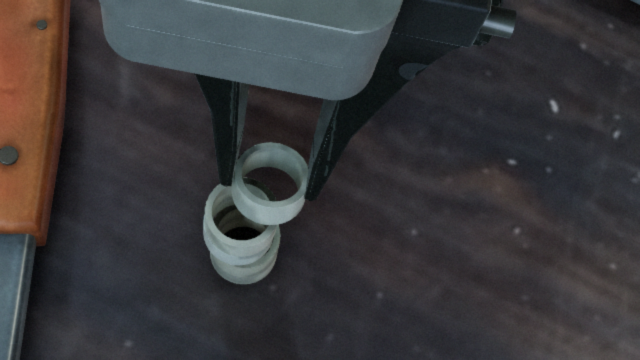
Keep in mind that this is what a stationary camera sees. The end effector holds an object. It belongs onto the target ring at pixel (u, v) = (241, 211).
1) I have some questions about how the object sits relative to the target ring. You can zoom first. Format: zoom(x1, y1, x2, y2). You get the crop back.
zoom(120, 80, 350, 310)
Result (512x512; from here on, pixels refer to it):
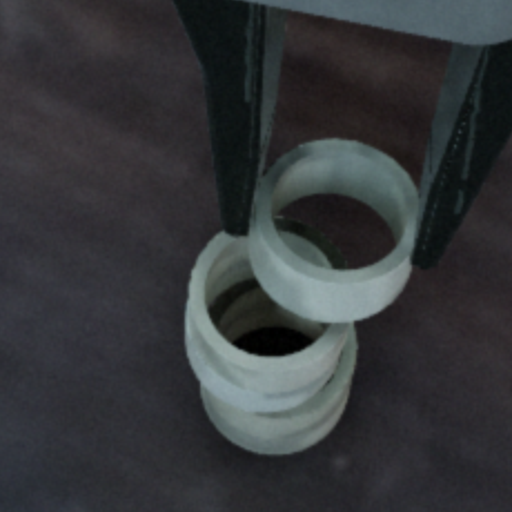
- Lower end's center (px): [330, 250]
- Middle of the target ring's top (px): [271, 292]
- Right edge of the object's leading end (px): [412, 263]
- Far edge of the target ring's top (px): [283, 215]
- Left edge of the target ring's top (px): [188, 281]
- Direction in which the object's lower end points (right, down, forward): [-0.14, 0.50, 0.86]
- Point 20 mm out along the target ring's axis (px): [277, 239]
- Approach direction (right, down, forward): [-0.10, 0.35, 0.93]
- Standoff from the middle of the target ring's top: 3 mm
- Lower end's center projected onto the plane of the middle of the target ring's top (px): [329, 257]
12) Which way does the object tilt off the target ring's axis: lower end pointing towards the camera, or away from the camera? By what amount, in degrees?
Towards, 10°
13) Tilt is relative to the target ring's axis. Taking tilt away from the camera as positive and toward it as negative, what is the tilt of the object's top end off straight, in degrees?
+10°
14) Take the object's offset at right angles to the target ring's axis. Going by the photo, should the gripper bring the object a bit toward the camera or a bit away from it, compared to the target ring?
A bit toward the camera, 6 mm.
